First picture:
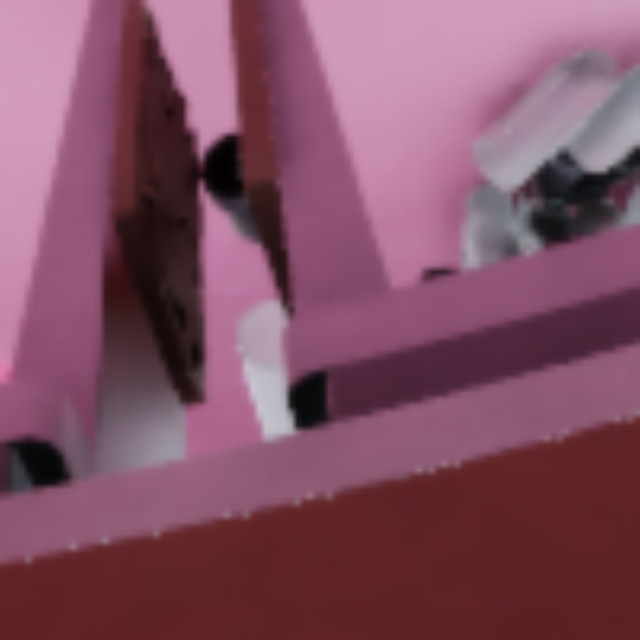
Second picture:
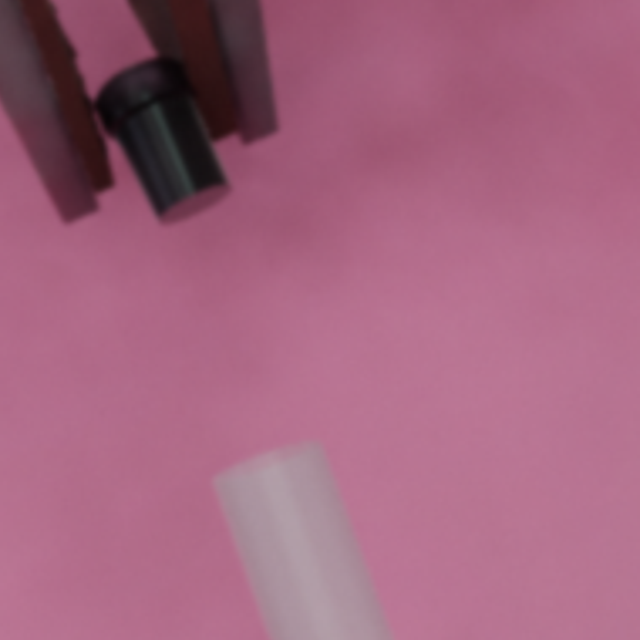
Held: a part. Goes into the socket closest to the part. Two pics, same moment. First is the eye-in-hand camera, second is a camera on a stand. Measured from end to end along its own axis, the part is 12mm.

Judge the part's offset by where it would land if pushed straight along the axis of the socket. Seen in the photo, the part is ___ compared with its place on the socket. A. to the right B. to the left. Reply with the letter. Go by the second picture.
A
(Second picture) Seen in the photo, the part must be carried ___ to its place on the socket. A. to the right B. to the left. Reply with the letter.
B
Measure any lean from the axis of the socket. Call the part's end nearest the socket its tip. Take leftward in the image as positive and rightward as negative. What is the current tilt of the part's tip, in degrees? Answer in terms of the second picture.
-6°
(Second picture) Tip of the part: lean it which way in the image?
Left
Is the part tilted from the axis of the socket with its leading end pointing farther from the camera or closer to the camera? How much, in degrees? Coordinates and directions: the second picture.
farther, 3°
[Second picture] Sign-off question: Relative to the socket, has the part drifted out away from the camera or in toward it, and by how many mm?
Out away from the camera, 3.0 mm
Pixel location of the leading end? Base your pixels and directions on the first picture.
(262, 214)
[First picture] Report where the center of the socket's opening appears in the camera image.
(275, 335)
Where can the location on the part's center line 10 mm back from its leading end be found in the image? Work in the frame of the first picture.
(241, 171)
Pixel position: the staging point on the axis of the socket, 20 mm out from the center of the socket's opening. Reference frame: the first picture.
(253, 253)
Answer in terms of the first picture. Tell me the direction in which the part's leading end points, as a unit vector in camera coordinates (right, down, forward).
[0.26, 0.56, 0.79]
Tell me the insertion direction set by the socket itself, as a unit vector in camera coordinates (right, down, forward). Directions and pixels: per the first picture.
[0.17, 0.63, 0.76]
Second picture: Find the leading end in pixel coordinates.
(195, 204)
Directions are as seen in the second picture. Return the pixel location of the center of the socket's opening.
(266, 460)
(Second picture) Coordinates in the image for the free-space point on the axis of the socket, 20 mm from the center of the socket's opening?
(184, 236)
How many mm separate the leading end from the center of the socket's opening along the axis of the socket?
23.1 mm
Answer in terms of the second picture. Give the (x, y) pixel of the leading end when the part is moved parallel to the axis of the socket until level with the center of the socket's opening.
(288, 457)
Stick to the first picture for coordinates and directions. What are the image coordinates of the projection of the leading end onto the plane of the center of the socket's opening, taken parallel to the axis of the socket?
(287, 311)
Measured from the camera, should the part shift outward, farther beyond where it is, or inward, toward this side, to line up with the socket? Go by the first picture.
Inward
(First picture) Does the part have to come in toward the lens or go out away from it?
in
